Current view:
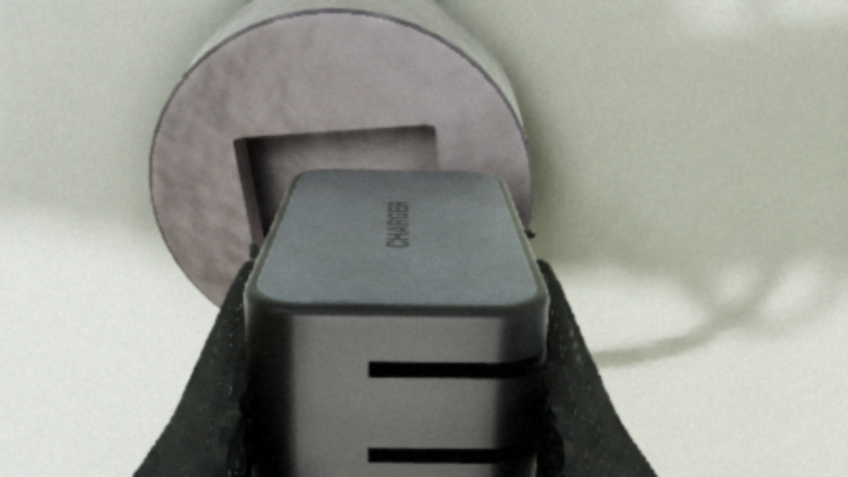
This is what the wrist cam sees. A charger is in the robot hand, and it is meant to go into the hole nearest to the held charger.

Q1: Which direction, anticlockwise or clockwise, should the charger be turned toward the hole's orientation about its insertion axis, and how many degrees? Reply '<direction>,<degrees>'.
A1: anticlockwise,6

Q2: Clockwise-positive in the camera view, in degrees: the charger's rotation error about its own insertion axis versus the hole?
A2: 6°

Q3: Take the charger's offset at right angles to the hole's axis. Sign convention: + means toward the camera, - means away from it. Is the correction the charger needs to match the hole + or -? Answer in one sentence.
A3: The correction is -.

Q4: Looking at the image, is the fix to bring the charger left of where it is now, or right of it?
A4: The fix is to bring it left.

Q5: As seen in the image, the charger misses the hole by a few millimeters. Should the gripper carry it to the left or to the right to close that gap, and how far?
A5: To the left, 12.3 mm

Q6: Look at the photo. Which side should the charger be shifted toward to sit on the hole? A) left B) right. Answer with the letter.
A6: A

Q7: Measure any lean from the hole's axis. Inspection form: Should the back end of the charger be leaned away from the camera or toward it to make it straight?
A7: The back end should be leaned 10° away from the camera.
